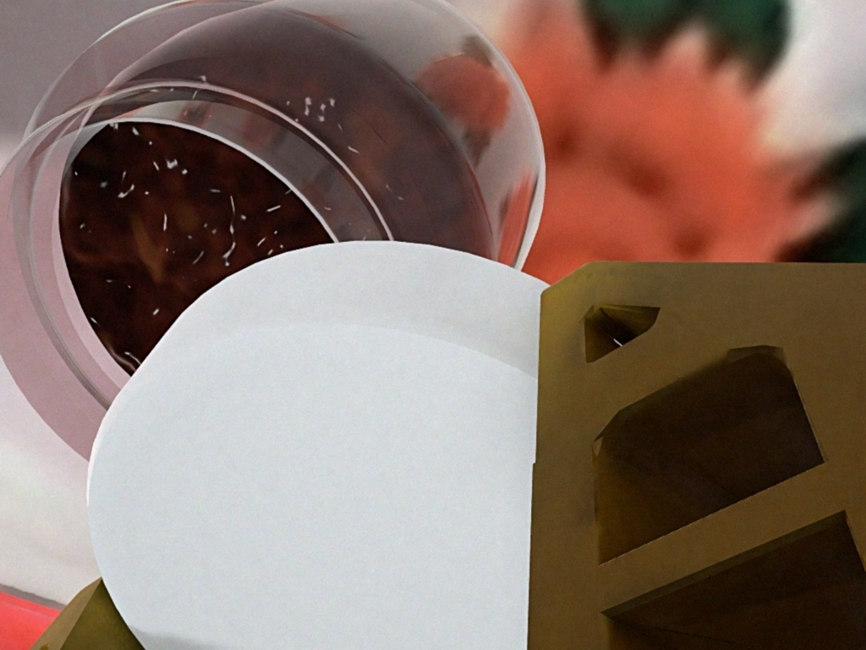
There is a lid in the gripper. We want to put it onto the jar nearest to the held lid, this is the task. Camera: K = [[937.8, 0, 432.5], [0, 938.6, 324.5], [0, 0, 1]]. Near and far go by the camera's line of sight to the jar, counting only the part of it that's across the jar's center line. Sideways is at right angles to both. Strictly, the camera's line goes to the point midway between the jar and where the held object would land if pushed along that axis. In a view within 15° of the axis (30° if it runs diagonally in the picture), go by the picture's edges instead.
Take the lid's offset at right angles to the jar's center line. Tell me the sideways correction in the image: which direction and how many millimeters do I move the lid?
Left, 31 mm
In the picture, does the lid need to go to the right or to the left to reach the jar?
It needs to go to the left.
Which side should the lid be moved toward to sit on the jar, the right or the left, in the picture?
left
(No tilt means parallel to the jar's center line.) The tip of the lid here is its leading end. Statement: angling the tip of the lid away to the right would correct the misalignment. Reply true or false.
true
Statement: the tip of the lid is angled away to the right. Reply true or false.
false
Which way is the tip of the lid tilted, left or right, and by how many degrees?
Left, 6 degrees
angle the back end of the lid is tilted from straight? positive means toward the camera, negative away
-2°
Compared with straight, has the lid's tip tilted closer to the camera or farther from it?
Closer to the camera.
